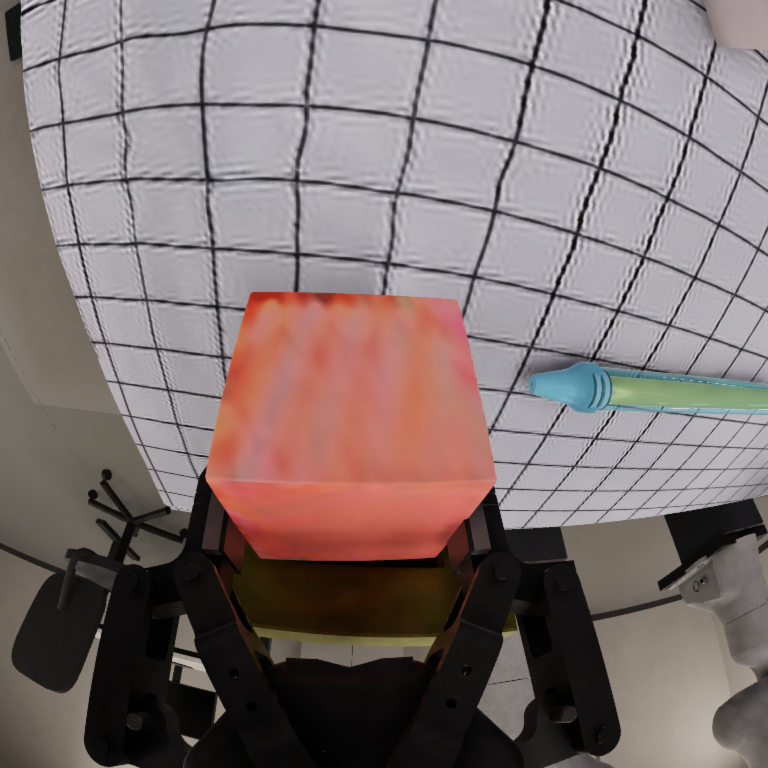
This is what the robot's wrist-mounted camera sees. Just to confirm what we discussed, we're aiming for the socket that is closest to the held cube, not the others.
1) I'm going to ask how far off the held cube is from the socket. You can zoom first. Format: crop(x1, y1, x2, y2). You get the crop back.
crop(110, 180, 540, 610)
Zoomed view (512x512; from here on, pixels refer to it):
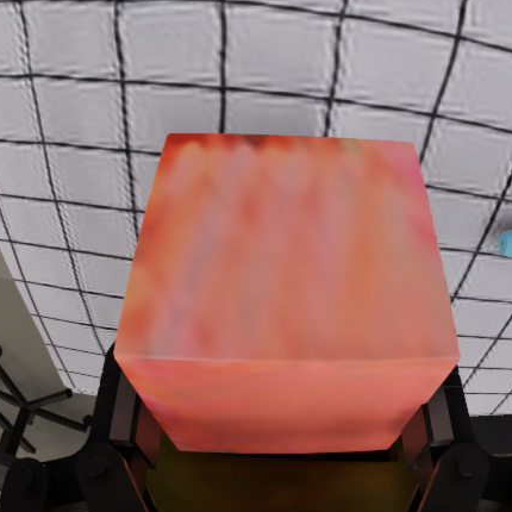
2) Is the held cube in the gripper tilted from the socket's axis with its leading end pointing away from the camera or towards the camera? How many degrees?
7° away
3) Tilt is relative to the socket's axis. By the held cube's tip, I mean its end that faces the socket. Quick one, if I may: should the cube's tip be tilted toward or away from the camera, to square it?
Toward
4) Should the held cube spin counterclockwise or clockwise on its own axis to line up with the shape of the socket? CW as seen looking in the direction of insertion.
Clockwise
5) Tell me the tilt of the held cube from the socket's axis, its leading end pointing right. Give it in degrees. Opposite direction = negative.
-1
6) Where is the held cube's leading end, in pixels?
(279, 359)
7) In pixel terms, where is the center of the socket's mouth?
(294, 368)
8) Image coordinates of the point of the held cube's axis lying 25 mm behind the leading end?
(280, 324)
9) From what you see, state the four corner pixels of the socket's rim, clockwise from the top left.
(210, 289), (386, 300), (402, 461), (178, 449)
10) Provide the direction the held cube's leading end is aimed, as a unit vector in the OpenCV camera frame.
[-0.10, 0.65, 0.76]
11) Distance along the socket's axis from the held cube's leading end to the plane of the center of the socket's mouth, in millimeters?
6.0 mm
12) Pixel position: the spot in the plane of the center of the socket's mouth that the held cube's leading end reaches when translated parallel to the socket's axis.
(279, 368)
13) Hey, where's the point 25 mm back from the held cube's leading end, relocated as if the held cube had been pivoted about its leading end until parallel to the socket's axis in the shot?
(280, 315)
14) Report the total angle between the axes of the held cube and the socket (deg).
7
